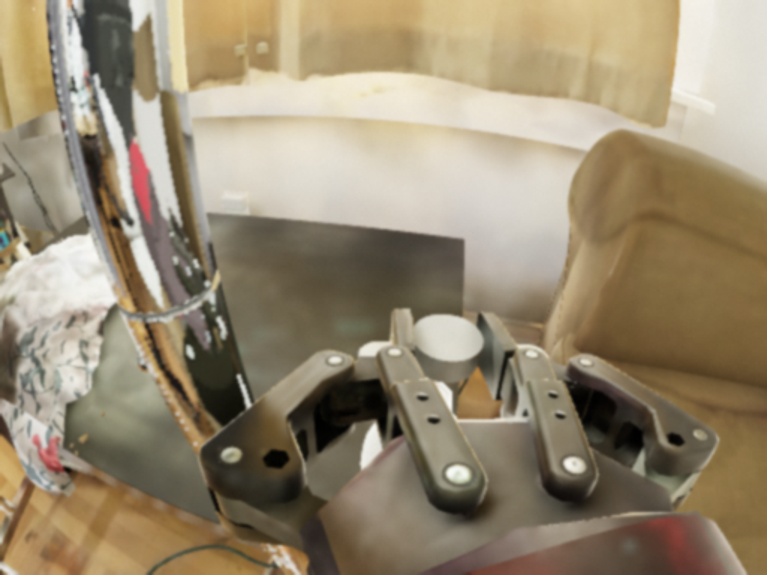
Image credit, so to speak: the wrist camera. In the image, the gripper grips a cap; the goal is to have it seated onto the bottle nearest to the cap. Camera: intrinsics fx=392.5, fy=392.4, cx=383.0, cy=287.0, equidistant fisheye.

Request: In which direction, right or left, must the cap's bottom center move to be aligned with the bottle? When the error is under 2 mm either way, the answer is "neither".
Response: left
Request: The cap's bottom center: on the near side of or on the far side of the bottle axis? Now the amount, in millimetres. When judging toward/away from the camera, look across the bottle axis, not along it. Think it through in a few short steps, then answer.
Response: Bottom at (443, 357), bottle at (426, 396)
Gap along the axis ≈ 20.3 mm
Pushed straight on, it lands at (437, 387)
Its miss has a component of 10.8 px to the far side
Scale that way ≈ 1.69 px/mm
Offset = 10.8 / 1.69 = 6.4 mm
=> 6.4 mm to the far side
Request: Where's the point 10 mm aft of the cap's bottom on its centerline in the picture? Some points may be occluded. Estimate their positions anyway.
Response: (447, 339)
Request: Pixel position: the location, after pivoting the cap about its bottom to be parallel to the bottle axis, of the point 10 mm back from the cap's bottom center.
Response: (447, 340)
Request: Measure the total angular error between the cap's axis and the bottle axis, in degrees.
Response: 3
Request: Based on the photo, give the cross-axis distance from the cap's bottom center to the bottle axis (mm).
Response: 7.6
